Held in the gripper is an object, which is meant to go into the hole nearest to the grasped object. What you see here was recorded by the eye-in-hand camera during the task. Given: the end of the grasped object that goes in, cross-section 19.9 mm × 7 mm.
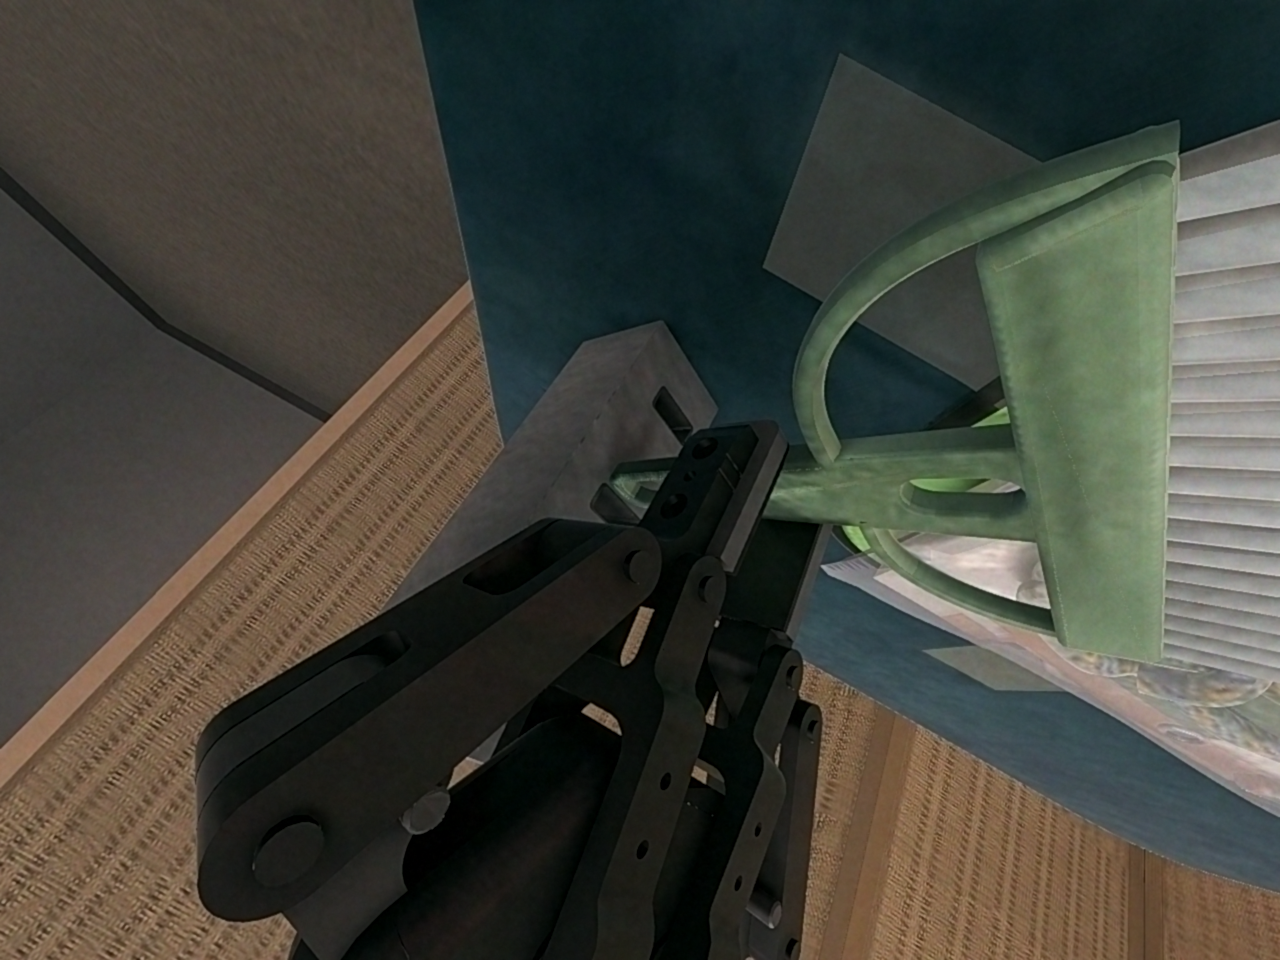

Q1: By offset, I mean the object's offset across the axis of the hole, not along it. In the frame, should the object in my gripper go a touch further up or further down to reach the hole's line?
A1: down
